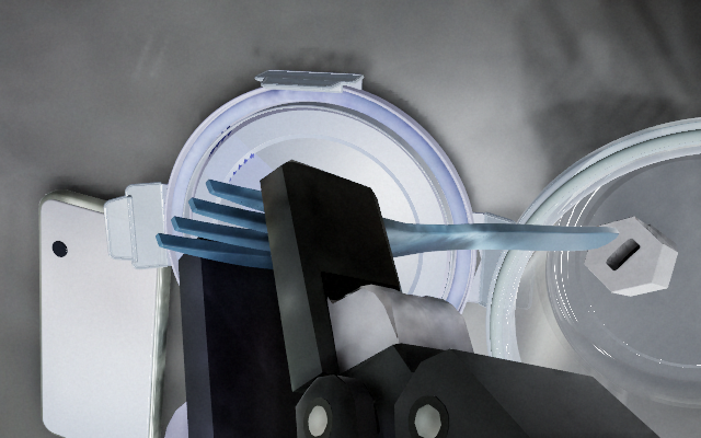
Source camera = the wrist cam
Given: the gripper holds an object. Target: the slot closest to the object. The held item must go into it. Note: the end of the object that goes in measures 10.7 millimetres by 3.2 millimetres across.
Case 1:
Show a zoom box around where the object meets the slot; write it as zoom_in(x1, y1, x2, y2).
zoom_in(560, 190, 680, 310)
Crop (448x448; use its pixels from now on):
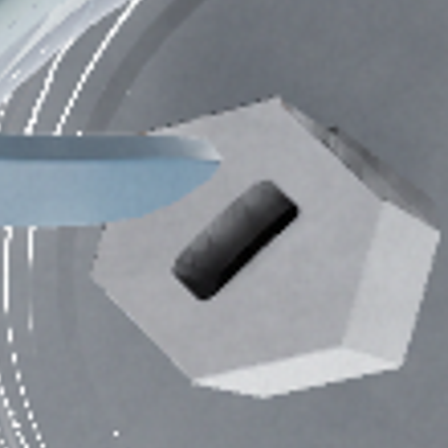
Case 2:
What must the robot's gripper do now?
Tilt the object's rear end 10.2° right and 4.6° up in the image, pivoting on its leading end. Turn it 14.0° counterclockwise, as seen from its rear end. Move the object 2.1 mm left and 2.6 mm down in the image. Then push it straight in.
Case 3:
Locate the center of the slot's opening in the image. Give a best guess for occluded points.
(233, 239)
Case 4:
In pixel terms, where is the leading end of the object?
(186, 178)
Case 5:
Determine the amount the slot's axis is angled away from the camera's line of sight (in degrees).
12.7
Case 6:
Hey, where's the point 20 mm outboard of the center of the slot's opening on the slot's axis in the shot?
(185, 219)
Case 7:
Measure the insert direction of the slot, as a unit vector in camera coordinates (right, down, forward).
[0.52, 0.13, 0.85]
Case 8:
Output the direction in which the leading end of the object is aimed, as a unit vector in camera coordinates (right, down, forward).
[0.66, 0.03, 0.75]
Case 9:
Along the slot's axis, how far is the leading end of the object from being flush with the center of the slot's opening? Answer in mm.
Unclear when looking along the axis: about 21 to 51 mm. A look from the side would help.
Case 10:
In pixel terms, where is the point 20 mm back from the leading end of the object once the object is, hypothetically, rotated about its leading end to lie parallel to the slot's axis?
(129, 152)
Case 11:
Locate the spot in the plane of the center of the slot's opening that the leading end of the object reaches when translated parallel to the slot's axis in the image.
(255, 210)
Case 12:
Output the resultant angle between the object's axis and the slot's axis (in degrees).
11.2
